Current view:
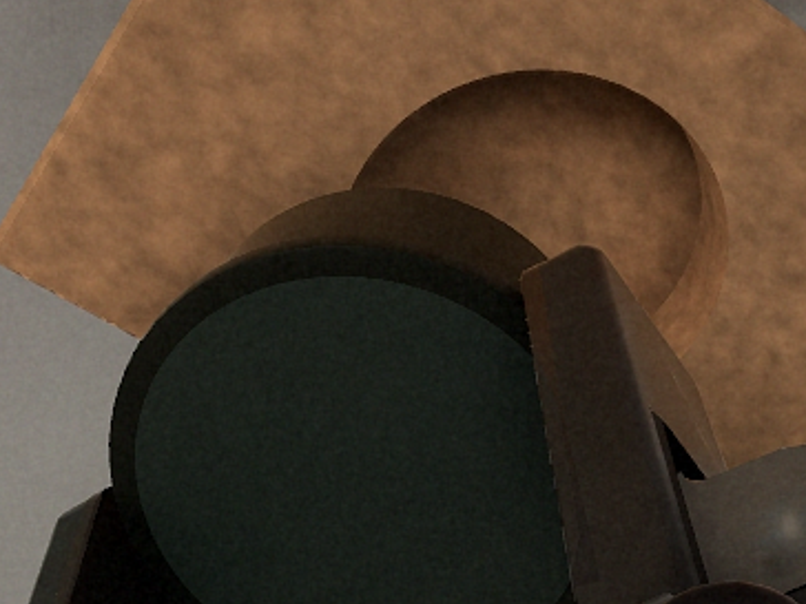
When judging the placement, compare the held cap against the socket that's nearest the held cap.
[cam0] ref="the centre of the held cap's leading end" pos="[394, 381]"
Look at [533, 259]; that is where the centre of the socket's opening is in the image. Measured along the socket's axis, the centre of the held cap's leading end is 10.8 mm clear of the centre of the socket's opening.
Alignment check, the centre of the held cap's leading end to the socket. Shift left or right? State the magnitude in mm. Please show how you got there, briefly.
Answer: Leading end at [394, 381], socket at [533, 259]
Gap along the axis ≈ 10.8 mm
Pushed straight in, it lands at [394, 331]
Its miss has a component of 146.6 px left
Scale that way ≈ 8.76 px/mm
Offset = 146.6 / 8.76 = 16.7 mm
So: Right, 16.7 mm
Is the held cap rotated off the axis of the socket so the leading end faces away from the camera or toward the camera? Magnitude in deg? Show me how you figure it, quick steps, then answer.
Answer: Leading end at [394, 381]
20 mm back along its center line: [358, 489]
If it were straight, that would be at [393, 500]
The difference has a component of 13.3 px toward the camera
At about 9.3 px/mm, that's 13.3 / 9.3 = 1.4 mm
Its rear end leans asin(1.4 / 20) = 4° that way, so its leading end points away from the camera
So: Away, 4°
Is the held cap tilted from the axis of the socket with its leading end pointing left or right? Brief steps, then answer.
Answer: Leading end at [394, 381]
20 mm back along its center line: [358, 489]
If it were straight, that would be at [393, 500]
The difference has a component of 32.9 px left
At about 11.22 px/mm, that's 32.9 / 11.22 = 2.9 mm
Its rear end leans asin(2.9 / 20) = 8° that way, so its leading end points right
So: Right
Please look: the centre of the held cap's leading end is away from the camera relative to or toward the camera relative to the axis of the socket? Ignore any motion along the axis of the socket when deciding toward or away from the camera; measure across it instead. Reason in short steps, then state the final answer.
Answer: Leading end at [394, 381], socket at [533, 259]
Gap along the axis ≈ 10.8 mm
Pushed straight in, it lands at [394, 331]
Its miss has a component of 54.5 px away from the camera
Scale that way ≈ 7.8 px/mm
Offset = 54.5 / 7.8 = 7.0 mm
So: Away
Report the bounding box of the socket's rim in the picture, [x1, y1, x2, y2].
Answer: [337, 70, 728, 425]
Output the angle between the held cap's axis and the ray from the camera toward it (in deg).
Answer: 30°
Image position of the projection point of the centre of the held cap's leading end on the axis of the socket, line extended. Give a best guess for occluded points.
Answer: [545, 304]
